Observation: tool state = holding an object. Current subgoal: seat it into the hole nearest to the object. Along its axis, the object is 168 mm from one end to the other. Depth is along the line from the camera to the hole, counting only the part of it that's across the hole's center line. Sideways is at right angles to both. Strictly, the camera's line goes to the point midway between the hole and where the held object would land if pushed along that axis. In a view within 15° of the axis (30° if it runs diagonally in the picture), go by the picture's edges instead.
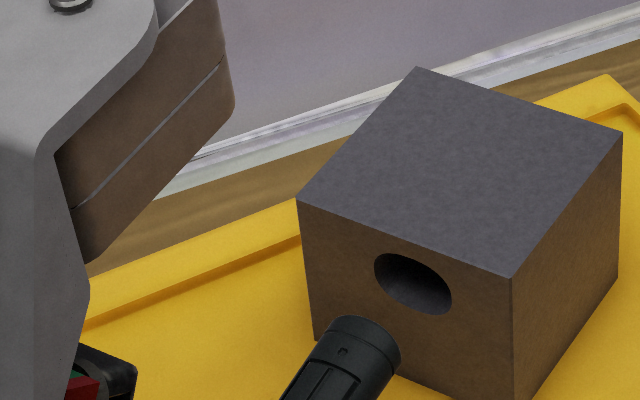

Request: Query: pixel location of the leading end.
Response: [372, 335]
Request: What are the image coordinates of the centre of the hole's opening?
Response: [412, 284]
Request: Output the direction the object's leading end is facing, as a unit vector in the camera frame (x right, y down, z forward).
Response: [0.52, -0.69, 0.50]
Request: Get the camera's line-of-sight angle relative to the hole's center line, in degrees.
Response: 53.9
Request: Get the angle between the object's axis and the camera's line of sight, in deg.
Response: 62.3
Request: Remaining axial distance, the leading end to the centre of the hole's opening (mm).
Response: 21 mm
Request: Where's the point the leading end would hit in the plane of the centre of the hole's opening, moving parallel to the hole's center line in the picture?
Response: [420, 275]
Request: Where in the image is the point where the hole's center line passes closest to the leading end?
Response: [364, 343]
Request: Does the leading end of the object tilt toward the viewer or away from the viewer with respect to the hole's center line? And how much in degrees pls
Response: 6.2° toward
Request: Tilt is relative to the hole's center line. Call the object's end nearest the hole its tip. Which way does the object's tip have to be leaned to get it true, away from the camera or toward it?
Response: Away
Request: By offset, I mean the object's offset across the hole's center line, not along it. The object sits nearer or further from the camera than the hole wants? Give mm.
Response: Nearer, 5 mm.
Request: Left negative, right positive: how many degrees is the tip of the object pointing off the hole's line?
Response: -3.9°
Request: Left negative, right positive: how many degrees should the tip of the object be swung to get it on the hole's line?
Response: 3.9°
